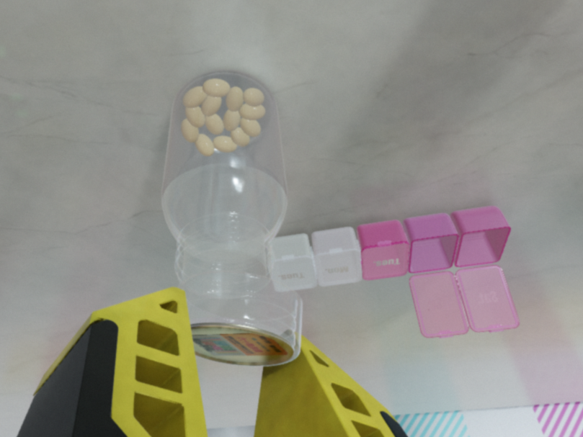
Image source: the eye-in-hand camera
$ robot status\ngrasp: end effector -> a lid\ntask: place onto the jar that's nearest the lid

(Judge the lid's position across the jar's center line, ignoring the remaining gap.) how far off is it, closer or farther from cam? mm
closer, 11 mm
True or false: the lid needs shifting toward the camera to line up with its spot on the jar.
False
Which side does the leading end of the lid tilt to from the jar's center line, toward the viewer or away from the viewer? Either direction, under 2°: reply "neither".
toward
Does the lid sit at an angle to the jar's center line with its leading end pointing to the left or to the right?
right
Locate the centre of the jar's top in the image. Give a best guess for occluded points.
(224, 276)
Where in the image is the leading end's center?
(239, 298)
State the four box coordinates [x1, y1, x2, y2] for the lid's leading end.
[177, 270, 302, 321]
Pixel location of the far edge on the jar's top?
(225, 299)
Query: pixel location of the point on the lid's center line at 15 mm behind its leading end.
(233, 347)
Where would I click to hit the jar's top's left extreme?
(176, 277)
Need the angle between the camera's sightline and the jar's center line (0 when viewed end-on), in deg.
59.1°
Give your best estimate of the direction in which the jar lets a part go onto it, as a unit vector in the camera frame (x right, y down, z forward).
[-0.02, -0.74, 0.67]
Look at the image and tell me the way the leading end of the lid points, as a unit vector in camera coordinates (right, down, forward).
[0.12, -0.80, 0.59]
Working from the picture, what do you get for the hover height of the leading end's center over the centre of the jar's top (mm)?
15 mm
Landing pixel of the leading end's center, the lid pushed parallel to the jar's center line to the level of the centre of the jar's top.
(238, 257)
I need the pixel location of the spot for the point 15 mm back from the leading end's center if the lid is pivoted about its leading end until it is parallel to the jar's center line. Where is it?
(240, 346)
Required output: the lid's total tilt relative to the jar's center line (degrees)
9.9°
